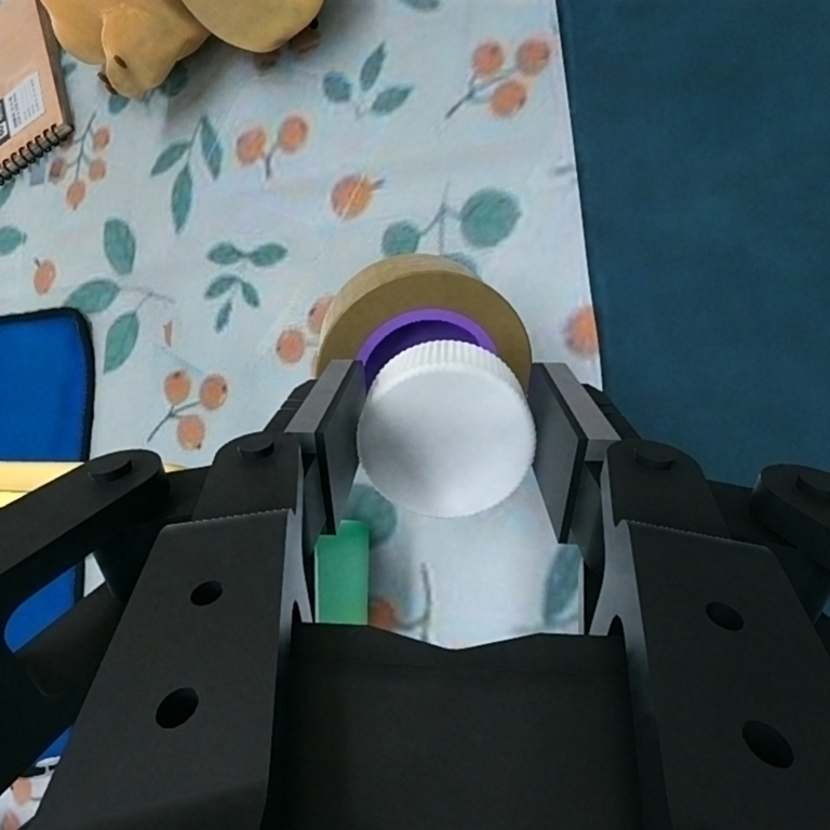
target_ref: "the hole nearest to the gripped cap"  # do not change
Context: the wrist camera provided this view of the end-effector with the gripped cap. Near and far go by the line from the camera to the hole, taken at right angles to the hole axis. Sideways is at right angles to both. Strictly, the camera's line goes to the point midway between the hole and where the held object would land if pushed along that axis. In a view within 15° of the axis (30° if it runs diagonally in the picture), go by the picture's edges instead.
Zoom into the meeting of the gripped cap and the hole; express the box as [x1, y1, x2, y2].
[220, 240, 540, 560]
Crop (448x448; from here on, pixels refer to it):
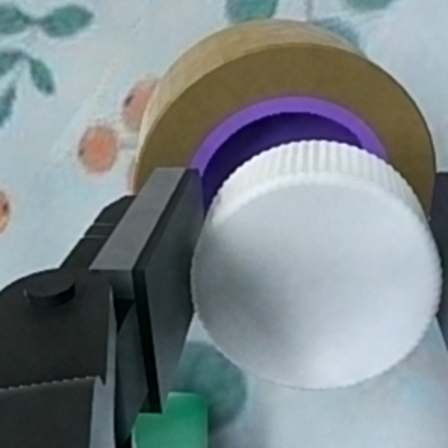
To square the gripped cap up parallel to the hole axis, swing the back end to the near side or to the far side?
Far side
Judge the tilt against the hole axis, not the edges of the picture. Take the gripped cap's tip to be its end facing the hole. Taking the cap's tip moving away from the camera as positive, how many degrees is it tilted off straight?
7°
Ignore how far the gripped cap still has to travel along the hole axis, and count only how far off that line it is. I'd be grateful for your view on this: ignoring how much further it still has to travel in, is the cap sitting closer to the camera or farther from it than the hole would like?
closer
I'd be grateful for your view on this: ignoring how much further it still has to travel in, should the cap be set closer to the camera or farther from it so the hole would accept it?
farther
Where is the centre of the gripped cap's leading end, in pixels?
[314, 248]
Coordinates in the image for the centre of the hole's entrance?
[289, 201]
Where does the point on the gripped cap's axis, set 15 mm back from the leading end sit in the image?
[314, 289]
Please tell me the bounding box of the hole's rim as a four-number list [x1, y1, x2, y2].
[197, 111, 378, 278]
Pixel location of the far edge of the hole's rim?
[317, 271]
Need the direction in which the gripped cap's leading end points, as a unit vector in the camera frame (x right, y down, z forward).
[0.06, -0.44, 0.90]
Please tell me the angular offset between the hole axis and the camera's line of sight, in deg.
27°
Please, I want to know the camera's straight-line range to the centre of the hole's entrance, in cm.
13.8 cm
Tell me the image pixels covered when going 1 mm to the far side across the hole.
3.9
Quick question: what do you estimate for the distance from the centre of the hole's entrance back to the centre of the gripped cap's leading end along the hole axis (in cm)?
2.8 cm
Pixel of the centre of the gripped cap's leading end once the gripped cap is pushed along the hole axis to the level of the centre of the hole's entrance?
[289, 186]
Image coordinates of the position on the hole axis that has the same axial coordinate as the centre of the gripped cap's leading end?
[314, 265]
